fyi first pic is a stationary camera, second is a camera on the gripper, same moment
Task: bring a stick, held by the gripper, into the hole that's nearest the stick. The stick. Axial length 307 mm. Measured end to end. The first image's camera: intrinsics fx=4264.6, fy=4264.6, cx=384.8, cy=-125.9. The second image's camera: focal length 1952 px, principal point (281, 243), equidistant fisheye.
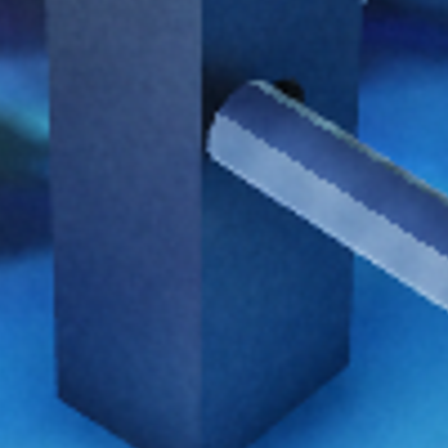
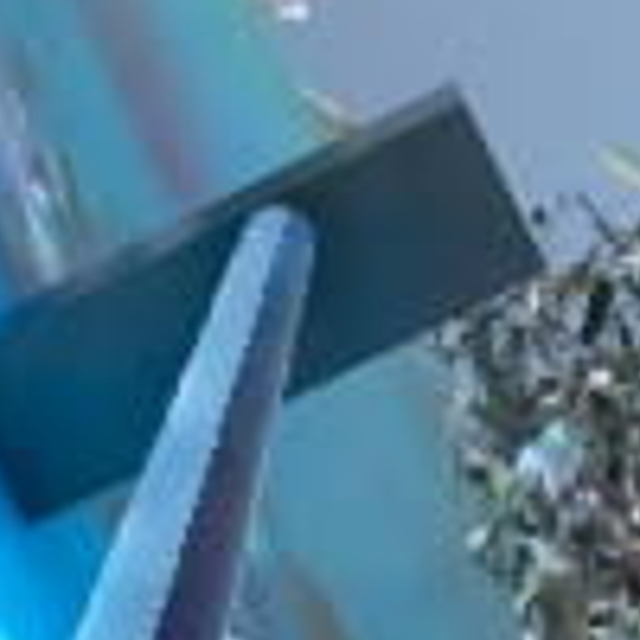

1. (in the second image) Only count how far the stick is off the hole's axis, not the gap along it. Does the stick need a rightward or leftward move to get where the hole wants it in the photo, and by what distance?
Leftward, 2 mm
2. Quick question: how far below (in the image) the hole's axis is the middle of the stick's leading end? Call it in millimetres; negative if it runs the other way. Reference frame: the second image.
-7
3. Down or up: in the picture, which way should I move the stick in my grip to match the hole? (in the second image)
down
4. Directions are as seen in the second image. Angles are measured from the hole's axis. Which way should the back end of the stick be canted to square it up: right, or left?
It should be canted right.
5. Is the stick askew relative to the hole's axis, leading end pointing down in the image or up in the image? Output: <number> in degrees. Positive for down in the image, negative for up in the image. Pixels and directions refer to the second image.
-1
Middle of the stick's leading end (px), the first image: (238, 120)
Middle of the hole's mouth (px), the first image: (268, 127)
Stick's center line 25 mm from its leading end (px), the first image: (408, 228)
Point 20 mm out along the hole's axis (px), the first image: (403, 206)
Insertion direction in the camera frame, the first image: [-0.77, -0.41, 0.49]
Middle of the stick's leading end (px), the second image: (278, 240)
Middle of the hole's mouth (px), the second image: (265, 290)
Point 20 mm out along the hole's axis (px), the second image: (260, 324)
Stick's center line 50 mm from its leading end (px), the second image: (250, 332)
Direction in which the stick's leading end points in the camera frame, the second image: [0.07, -0.22, 0.97]
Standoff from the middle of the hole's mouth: 1 mm
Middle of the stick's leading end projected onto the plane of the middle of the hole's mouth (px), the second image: (279, 240)
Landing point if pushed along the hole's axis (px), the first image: (235, 118)
